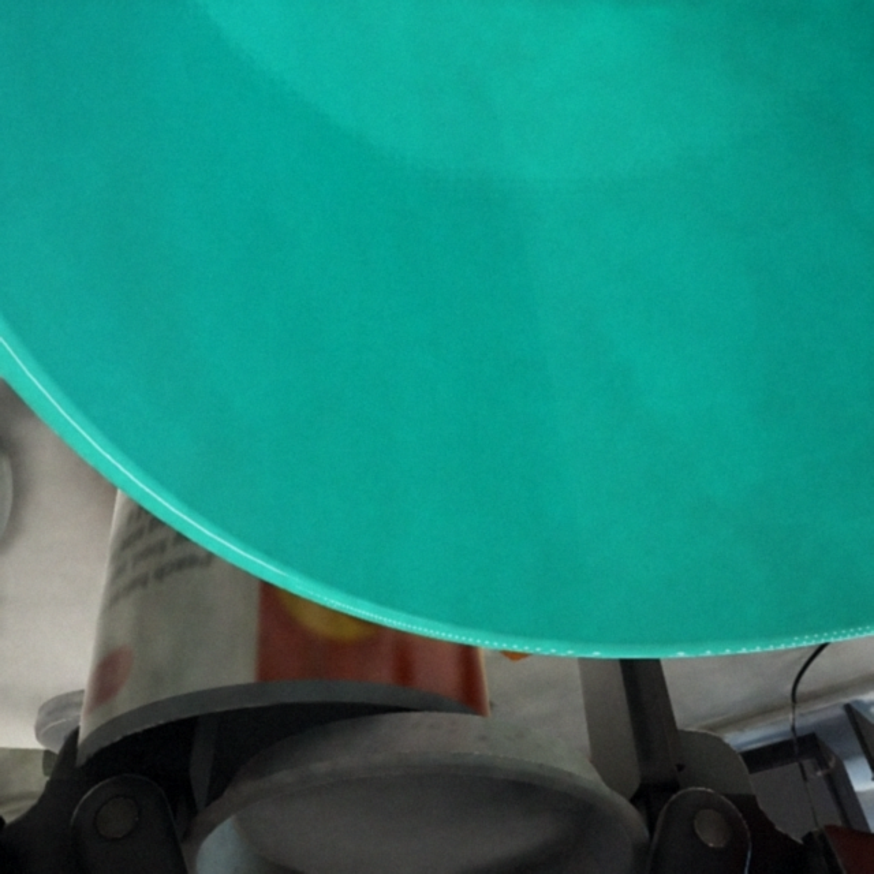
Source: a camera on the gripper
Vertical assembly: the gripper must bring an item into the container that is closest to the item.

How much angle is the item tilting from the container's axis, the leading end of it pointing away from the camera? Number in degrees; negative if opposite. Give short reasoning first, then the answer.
If it were straight, the item would be seen about 76° from end-on
It's seen about 66° from end-on
Its rear end leans 76 - 66 = 10° toward the camera, so its leading end points away from the camera
So: 10
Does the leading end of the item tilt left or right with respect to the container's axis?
Right
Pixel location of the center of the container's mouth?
[292, 780]
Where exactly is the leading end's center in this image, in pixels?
[415, 808]
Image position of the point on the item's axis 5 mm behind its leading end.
[416, 843]
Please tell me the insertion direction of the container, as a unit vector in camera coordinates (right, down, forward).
[-0.10, -0.77, 0.63]
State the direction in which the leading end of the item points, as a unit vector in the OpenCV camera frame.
[-0.03, -0.66, 0.75]
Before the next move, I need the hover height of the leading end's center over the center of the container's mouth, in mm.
5.8
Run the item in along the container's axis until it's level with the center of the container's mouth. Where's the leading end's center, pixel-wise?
[412, 768]
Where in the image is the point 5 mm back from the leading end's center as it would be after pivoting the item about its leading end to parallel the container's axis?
[418, 844]
